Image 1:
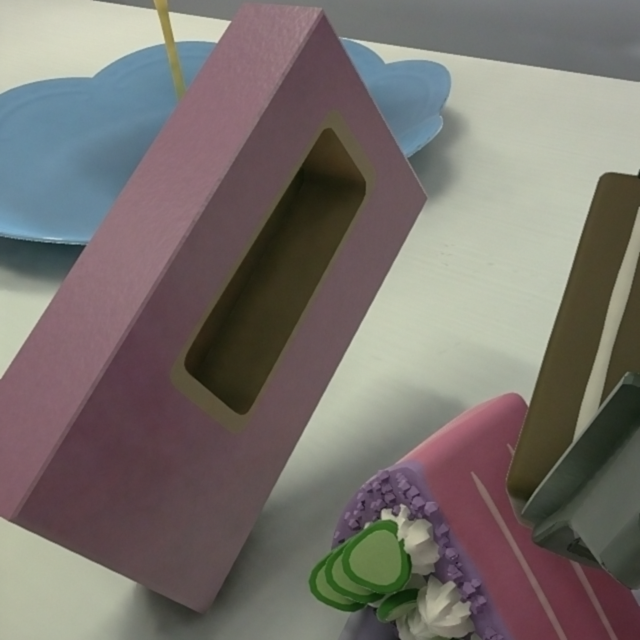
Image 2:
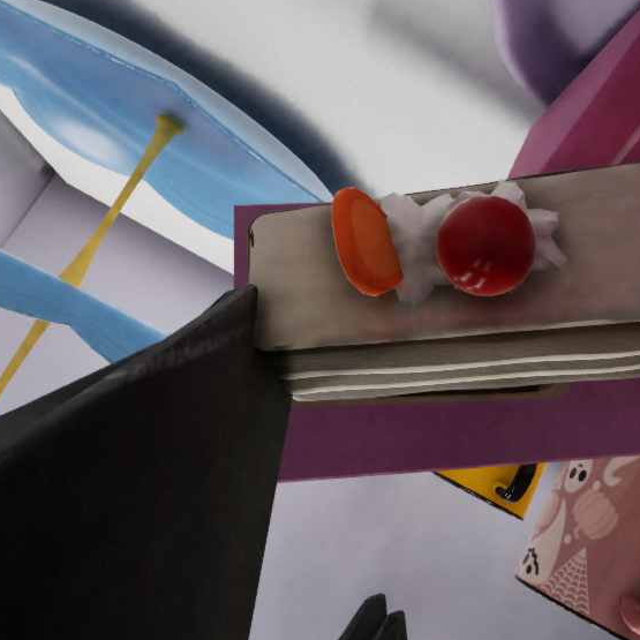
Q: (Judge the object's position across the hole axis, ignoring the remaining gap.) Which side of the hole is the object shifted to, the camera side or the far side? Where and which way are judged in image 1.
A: The camera side, 4.8 mm.
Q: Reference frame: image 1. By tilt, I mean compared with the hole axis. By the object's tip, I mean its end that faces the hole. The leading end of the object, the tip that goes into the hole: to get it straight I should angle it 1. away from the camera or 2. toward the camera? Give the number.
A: 1
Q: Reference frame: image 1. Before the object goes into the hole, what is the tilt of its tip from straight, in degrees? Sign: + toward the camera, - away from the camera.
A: +10°
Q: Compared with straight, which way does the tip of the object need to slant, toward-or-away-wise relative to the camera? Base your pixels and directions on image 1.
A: Away from the camera
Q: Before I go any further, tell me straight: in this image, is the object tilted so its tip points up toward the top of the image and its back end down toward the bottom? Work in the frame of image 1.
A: No
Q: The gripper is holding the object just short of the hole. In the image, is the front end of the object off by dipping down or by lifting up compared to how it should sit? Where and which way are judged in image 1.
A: down
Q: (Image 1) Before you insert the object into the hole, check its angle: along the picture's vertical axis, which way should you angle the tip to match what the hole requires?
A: Up
